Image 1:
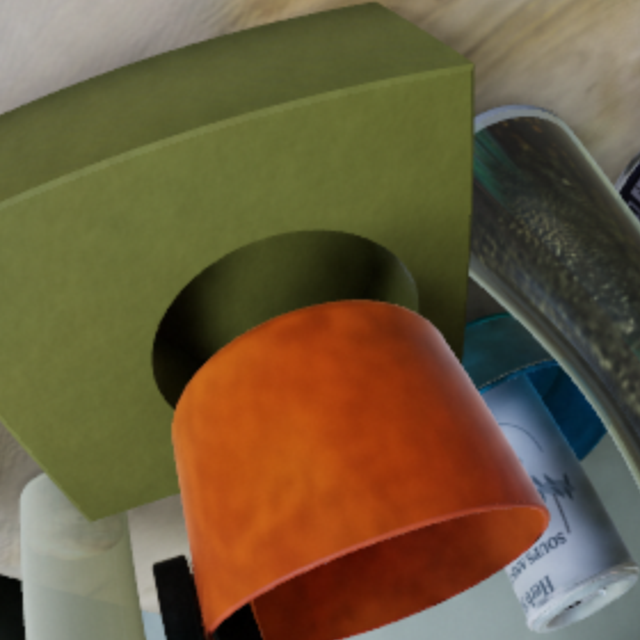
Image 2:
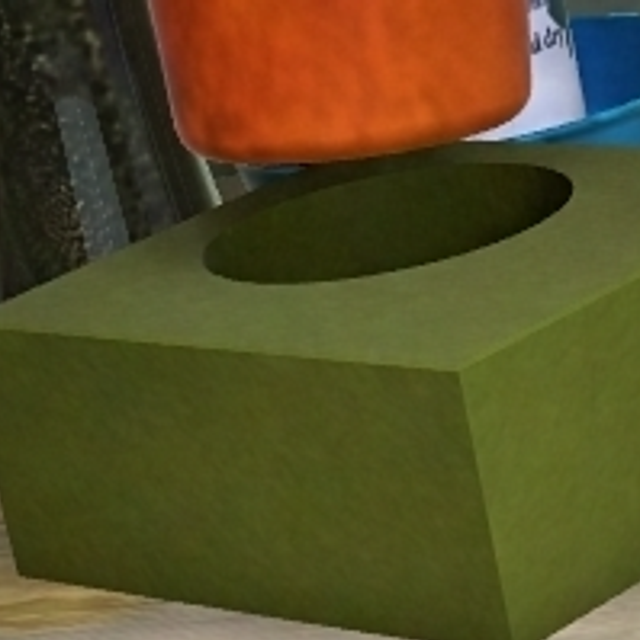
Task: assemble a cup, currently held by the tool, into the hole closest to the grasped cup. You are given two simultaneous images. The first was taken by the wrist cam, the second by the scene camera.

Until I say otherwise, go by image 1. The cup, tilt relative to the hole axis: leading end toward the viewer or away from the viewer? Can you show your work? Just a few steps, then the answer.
Leading end at [308, 390]
50 mm back along its center line: [384, 590]
If it were straight, that would be at [383, 582]
The difference has a component of 9.5 px away from the viewer
At about 1.69 px/mm, that's 9.5 / 1.69 = 5.6 mm
Its rear end leans asin(5.6 / 50) = 6° that way, so its leading end points toward the viewer
=> Toward
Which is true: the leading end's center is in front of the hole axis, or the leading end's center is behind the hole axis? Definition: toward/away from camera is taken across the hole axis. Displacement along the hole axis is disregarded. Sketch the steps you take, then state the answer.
Image 1: leading end at [308, 390], hole at [291, 346]
Image 2: leading end at [357, 134], hole at [387, 221]
Let g be the gap along the axis, d the offset away from image 1's camera, and s the offset to the right in image 1
s ≈ -0.2 mm
In image 1 it looks 10.8 mm out along the axis: 0.73 g + 0.68 d = 10.8
In image 2 it looks 16.7 mm out along the axis: 0.97 g + 0.2 d + 0.16 s = 16.7
Solving: g = 17.9 mm, d = -3.4 mm
=> In front
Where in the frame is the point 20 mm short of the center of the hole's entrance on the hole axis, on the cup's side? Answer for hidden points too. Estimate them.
[314, 404]
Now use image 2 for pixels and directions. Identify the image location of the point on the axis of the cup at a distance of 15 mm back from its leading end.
[347, 54]
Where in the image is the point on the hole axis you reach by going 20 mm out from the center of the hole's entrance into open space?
[365, 118]
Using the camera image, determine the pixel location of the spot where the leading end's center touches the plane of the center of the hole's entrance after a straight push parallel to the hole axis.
[376, 227]
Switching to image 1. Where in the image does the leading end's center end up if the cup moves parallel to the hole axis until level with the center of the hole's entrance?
[286, 338]
